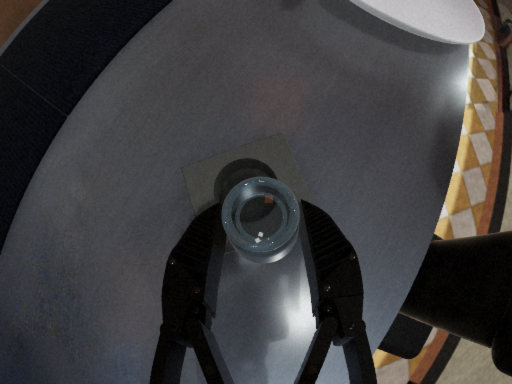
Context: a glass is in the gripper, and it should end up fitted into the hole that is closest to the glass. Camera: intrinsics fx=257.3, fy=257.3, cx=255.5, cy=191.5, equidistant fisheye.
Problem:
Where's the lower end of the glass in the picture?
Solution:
[263, 228]
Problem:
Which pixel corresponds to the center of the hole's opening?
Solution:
[246, 189]
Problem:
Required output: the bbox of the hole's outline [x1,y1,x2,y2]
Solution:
[213, 158, 279, 222]
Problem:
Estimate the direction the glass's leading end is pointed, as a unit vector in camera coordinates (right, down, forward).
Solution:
[0.06, 0.34, 0.94]
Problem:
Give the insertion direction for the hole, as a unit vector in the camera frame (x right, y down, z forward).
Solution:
[0.03, 0.22, 0.97]
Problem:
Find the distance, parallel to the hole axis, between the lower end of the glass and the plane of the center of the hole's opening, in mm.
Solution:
Unclear when looking along the axis: roughly 4 to 24 mm. A look from the side would settle it.
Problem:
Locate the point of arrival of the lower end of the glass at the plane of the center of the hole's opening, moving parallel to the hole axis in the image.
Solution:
[263, 229]
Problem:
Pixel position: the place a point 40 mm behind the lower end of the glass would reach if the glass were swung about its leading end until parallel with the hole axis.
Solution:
[262, 222]
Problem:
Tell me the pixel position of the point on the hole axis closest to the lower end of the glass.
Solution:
[245, 185]
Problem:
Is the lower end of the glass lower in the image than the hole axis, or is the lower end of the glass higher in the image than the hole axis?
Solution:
lower
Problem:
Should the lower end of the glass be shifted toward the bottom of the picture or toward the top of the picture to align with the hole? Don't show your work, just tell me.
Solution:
up
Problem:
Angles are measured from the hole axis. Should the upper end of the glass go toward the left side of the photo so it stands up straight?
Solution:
No
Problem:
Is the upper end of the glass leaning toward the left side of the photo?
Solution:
Yes
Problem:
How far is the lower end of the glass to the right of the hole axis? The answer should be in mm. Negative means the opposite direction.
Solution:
+13.2
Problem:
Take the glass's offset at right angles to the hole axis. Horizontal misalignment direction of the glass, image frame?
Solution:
right
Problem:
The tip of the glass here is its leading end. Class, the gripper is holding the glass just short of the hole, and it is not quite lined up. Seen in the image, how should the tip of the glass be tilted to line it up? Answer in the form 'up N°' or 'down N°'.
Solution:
up 7°
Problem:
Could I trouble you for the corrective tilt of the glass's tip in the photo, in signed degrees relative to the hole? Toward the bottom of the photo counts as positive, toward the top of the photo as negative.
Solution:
-7°
